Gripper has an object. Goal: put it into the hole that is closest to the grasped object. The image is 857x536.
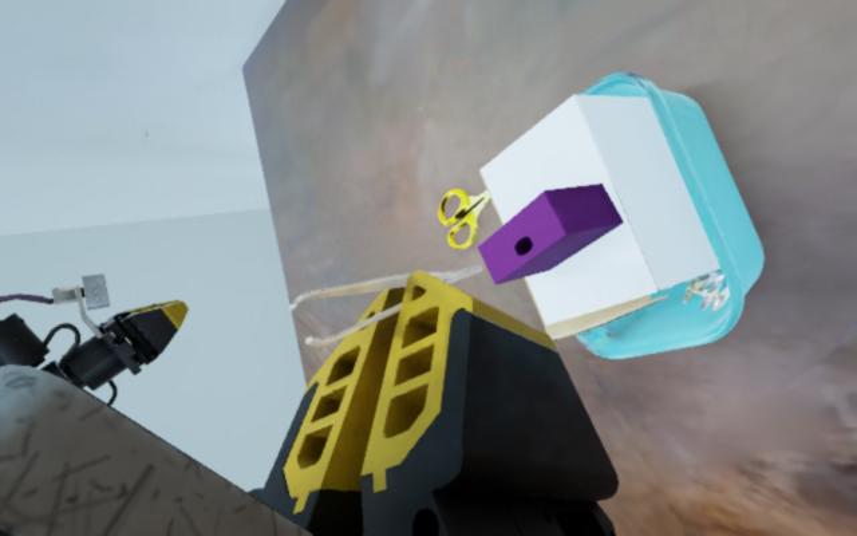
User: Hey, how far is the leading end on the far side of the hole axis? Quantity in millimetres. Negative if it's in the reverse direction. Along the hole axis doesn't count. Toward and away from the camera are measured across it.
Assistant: -0.4
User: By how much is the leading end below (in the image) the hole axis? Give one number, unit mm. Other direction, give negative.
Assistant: 4.8
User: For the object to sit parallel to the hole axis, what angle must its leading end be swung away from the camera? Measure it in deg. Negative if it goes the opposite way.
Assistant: -20.1
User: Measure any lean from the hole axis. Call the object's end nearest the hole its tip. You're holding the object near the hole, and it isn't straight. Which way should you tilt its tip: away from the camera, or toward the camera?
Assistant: toward
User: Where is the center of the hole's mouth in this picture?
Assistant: (523, 246)
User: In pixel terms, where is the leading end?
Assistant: (478, 269)
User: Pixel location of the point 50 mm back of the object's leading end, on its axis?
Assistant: (397, 293)
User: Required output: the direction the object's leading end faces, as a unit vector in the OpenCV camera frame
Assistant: [0.54, -0.14, 0.83]
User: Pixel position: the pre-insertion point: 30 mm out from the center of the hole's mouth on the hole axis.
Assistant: (467, 258)
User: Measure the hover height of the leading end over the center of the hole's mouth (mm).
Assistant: 26.2 mm
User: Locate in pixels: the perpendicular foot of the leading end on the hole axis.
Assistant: (475, 256)
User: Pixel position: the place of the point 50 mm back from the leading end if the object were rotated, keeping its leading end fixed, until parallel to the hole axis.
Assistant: (359, 297)
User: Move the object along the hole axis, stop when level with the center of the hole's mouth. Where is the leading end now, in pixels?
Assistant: (527, 257)
